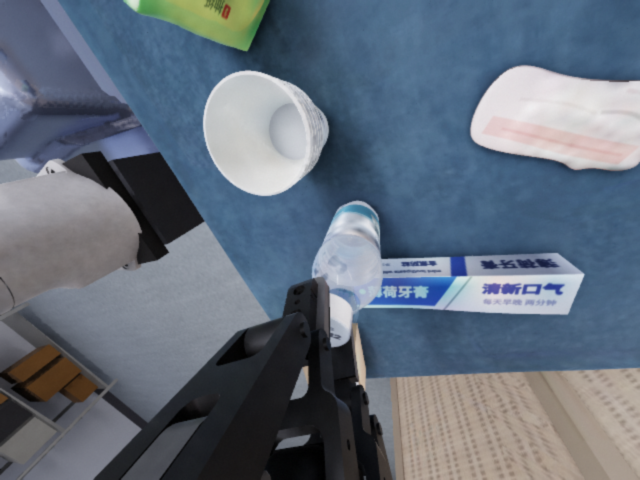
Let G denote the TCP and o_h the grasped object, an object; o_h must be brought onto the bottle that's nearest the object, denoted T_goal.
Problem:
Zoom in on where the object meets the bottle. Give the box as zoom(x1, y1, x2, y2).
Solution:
zoom(270, 230, 400, 360)
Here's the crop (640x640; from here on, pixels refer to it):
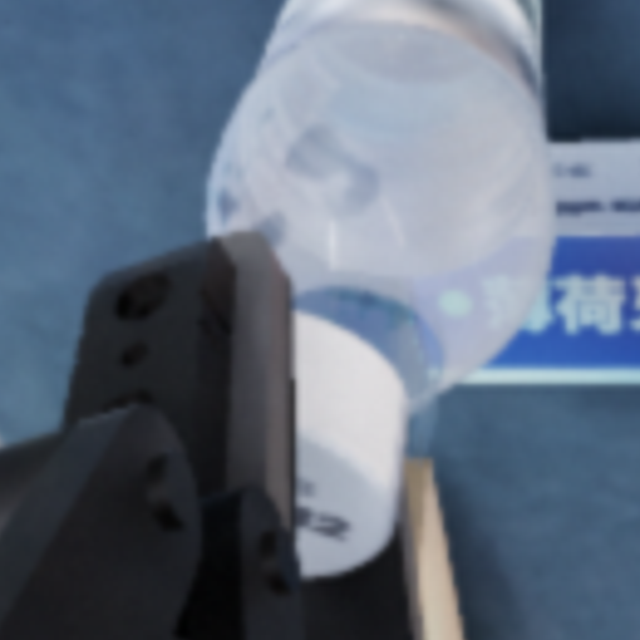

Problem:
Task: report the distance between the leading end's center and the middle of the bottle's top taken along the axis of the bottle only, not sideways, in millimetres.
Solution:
7.3 mm

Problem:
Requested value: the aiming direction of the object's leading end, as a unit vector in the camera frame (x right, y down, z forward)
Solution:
[0.21, -0.57, 0.79]

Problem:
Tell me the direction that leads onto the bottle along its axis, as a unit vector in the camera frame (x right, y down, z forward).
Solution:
[0.21, -0.47, 0.86]

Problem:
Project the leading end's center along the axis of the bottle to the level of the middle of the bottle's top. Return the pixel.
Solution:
[294, 345]

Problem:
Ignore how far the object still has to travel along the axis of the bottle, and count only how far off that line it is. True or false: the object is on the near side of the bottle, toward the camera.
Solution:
True

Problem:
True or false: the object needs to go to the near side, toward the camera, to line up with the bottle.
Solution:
False

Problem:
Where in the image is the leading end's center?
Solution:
[284, 387]

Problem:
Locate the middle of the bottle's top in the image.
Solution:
[339, 423]

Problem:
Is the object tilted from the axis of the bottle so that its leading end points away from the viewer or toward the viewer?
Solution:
Toward

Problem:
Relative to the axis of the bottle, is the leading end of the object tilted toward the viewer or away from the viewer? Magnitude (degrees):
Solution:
Toward, 7.1°

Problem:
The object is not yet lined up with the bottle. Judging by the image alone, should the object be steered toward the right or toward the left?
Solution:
Toward the right

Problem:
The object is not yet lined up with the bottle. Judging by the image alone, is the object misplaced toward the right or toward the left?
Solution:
Toward the left

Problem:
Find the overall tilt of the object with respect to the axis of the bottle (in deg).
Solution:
7.1°
